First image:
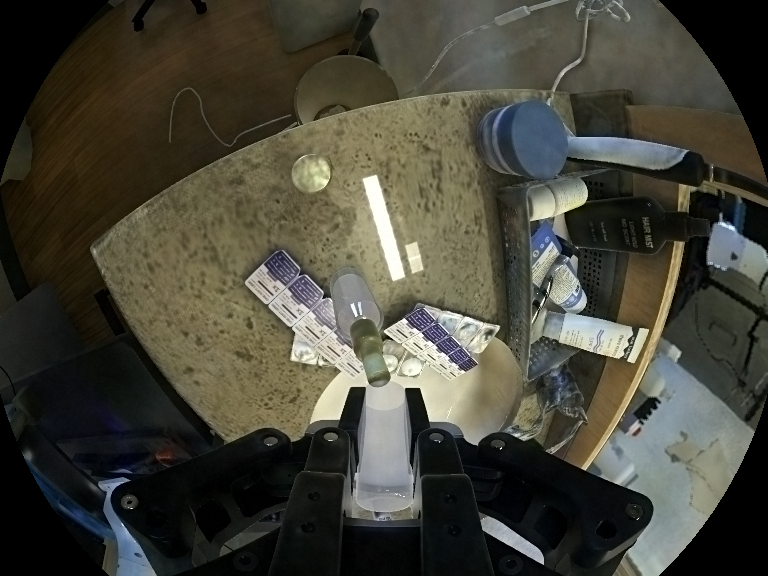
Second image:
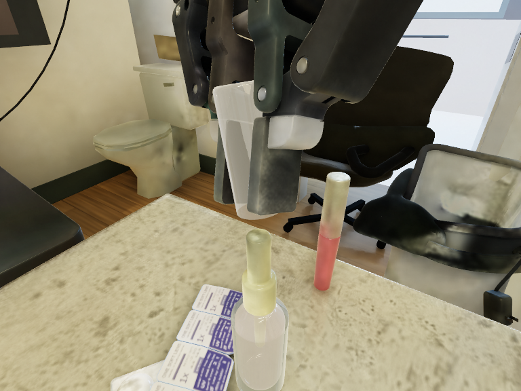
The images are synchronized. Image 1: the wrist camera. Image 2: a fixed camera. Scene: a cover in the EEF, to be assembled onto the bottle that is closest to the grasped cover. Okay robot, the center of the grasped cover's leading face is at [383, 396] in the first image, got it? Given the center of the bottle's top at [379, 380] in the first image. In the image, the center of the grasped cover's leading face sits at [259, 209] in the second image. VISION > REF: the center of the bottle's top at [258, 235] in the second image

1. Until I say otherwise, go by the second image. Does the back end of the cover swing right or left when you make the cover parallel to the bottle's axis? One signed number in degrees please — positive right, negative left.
8.6
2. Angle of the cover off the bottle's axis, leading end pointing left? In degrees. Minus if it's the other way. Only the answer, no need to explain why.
-8.6
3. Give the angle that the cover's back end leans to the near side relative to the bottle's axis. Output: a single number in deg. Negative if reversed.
-10.2
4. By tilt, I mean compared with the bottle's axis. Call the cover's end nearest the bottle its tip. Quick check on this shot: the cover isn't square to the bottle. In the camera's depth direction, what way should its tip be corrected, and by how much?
Away from the camera, 10.2°
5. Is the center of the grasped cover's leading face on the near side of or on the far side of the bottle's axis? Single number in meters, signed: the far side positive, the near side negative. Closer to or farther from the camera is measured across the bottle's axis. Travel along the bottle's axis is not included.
0.0020
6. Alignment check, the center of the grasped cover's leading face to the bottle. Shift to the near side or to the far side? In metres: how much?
Near side, 0.0020 m
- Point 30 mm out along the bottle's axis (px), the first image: [395, 424]
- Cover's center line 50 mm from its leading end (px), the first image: [384, 493]
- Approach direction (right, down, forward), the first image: [-0.24, -0.40, 0.89]
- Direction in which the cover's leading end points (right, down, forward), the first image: [0.00, -0.40, 0.91]
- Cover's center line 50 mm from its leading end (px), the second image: [240, 94]
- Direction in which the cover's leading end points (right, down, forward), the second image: [0.15, 0.92, 0.35]
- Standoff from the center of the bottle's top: 0.0133 m
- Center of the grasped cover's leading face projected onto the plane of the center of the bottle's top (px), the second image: [260, 232]
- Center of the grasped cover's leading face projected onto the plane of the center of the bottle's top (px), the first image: [377, 377]
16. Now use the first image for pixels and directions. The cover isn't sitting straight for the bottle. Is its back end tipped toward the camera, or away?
Toward
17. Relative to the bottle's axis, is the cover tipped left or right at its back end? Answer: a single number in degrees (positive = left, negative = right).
13.0
